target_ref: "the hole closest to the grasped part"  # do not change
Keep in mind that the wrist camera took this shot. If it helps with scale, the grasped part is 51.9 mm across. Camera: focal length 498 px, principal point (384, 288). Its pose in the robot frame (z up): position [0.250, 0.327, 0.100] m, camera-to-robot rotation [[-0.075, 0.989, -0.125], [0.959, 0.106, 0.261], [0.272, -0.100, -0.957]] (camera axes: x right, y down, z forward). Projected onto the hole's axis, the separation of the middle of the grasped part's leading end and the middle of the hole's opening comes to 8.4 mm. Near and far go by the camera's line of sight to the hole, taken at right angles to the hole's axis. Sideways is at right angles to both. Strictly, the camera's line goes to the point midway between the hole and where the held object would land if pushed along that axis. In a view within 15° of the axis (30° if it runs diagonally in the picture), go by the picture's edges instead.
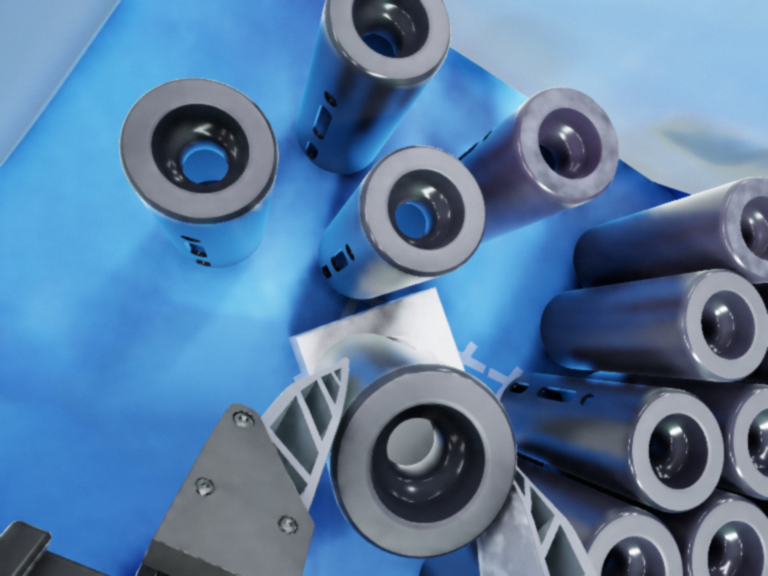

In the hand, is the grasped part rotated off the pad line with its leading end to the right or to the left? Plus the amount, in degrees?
1° left
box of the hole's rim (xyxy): [343, 336, 446, 446]
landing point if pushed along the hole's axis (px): (361, 385)
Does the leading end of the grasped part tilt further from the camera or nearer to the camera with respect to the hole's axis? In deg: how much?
3° further
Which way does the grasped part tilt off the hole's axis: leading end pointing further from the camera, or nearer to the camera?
further
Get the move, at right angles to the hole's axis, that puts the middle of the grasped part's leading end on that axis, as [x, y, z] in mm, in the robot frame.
[1.7, 18.9, 0.0]
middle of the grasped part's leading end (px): (365, 386)
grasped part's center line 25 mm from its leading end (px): (373, 397)
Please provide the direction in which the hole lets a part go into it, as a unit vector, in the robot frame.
[0.00, 0.00, -1.00]
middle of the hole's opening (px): (396, 390)
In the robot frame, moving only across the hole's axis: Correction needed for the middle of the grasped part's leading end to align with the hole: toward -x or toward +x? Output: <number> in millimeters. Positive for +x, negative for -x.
1.7
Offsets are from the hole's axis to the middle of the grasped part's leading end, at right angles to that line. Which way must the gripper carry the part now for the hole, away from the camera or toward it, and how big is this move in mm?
Away from the camera, 18.7 mm.
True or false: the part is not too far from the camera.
True
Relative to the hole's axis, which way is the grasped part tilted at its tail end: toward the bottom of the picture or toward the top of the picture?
down
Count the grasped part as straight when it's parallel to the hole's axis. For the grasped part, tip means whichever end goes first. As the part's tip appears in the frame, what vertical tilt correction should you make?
Tip tilted down
